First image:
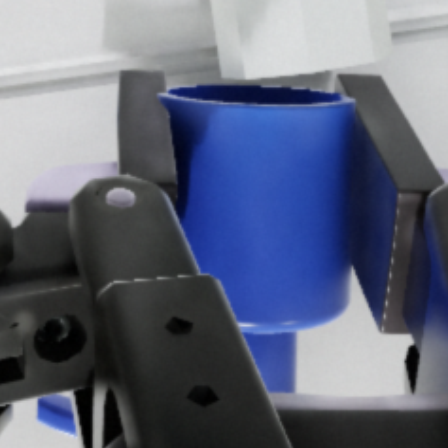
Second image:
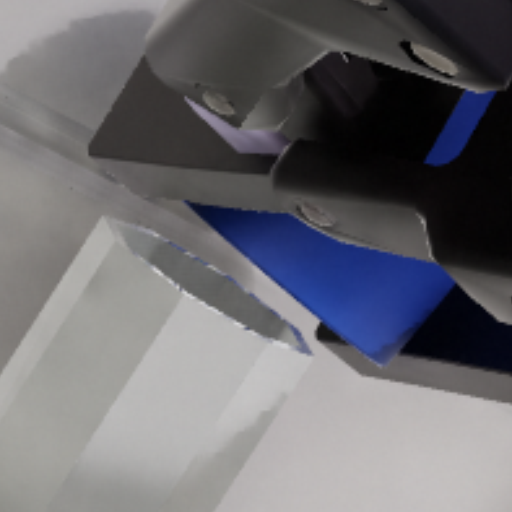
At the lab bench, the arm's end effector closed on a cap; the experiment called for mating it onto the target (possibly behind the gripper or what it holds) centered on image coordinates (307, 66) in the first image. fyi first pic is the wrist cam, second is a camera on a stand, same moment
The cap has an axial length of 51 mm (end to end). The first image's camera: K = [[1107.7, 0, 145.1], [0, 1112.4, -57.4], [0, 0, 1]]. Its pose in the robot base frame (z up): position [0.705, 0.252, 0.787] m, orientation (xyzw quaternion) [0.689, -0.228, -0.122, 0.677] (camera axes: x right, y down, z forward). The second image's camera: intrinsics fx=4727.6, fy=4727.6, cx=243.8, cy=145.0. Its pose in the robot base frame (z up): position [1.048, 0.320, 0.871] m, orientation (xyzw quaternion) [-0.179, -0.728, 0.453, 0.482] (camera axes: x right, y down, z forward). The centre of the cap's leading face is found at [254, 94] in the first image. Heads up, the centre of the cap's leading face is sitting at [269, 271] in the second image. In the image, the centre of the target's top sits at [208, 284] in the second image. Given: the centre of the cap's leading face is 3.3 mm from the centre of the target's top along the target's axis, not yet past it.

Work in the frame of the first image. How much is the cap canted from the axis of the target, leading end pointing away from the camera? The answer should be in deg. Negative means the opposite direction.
-0.3

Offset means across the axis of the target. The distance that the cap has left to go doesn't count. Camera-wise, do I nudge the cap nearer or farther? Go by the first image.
nearer

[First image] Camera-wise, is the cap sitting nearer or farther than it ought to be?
farther

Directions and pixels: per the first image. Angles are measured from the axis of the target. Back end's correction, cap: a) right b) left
a

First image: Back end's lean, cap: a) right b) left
b
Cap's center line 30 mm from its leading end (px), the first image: [250, 296]
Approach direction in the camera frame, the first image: [-0.14, -0.99, 0.05]
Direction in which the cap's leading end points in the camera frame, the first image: [0.02, -1.00, 0.03]
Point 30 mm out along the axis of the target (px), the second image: [373, 29]
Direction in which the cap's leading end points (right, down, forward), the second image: [-0.65, 0.76, 0.02]
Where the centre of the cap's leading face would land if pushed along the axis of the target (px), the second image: [251, 298]
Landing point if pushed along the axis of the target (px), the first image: [251, 72]
